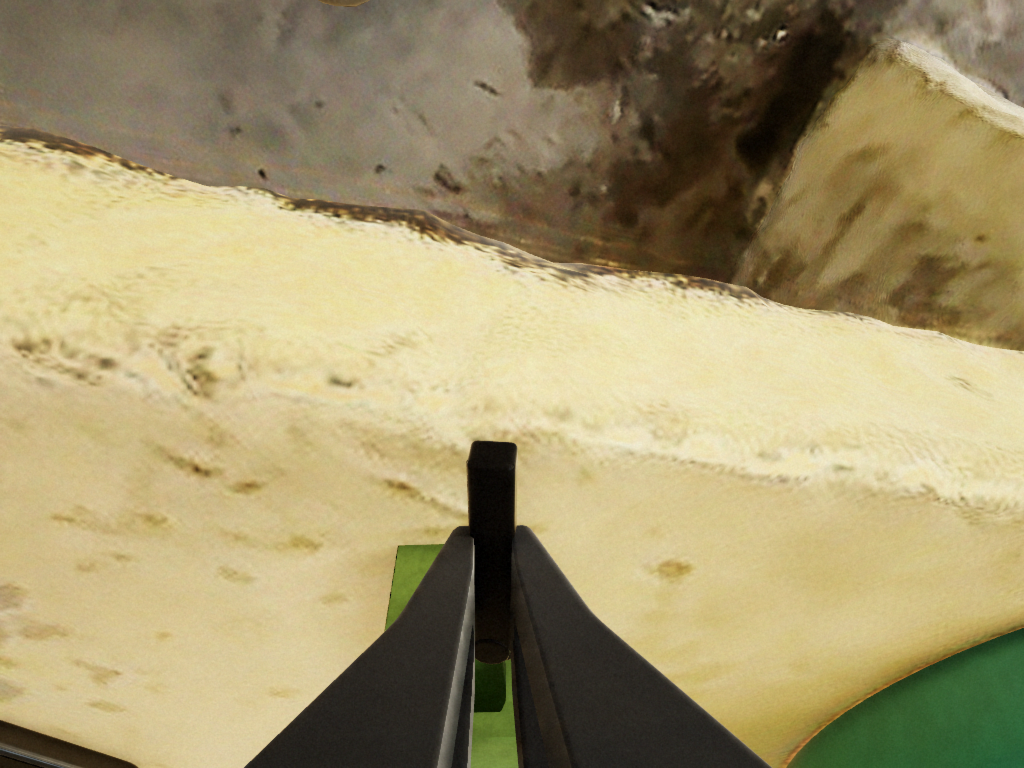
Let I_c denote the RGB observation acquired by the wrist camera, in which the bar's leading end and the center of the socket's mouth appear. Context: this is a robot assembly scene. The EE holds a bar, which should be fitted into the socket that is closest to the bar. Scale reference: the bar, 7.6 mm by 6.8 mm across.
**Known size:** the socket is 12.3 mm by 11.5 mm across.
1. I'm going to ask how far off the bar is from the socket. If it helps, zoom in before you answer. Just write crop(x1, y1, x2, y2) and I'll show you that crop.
crop(410, 528, 650, 768)
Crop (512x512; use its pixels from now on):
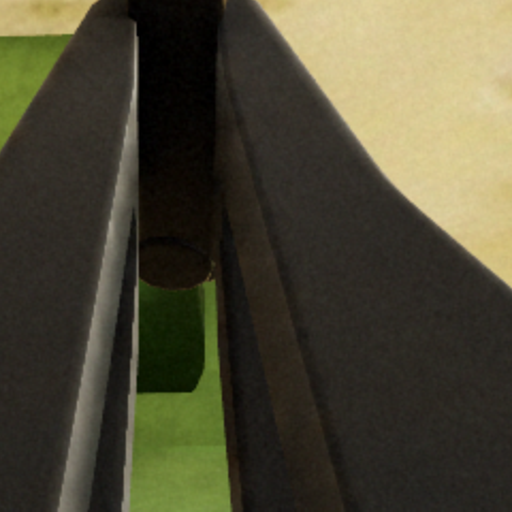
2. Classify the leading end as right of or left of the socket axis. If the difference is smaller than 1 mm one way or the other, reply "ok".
Right
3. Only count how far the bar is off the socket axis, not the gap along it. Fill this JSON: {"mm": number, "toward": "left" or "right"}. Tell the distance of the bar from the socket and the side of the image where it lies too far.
{"mm": 5, "toward": "right"}
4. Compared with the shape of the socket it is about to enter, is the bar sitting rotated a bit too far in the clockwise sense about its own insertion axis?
Yes
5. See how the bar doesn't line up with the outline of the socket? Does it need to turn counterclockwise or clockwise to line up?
counterclockwise
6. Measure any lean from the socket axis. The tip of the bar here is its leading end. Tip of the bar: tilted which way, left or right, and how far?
4° to the left
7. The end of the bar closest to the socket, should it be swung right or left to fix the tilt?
It should be swung right.
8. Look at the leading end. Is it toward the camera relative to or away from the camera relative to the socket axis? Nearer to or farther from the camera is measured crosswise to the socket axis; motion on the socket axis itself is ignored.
Toward
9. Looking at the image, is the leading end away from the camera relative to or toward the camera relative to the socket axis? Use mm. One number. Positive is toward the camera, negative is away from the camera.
2
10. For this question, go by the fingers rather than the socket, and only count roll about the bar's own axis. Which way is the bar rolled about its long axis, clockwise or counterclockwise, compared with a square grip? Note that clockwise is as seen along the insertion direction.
Clockwise
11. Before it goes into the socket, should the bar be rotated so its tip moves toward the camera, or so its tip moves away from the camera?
It should be rotated so its tip moves away from the camera.
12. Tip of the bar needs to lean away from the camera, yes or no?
Yes
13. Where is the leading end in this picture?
[180, 257]
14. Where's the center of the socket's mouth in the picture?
[138, 331]
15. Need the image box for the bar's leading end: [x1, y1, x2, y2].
[137, 221, 223, 295]
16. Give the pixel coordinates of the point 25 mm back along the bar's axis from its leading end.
[178, 56]
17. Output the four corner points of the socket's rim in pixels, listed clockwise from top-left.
[77, 273], [205, 270], [204, 392], [68, 395]
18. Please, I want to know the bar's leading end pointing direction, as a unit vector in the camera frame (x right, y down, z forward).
[-0.01, 0.83, 0.56]
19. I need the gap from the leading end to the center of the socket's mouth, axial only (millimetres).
16 mm
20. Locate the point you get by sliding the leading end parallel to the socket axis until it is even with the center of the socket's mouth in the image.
[192, 344]
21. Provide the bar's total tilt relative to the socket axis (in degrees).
7 deg
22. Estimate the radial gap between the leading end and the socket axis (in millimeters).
5 mm
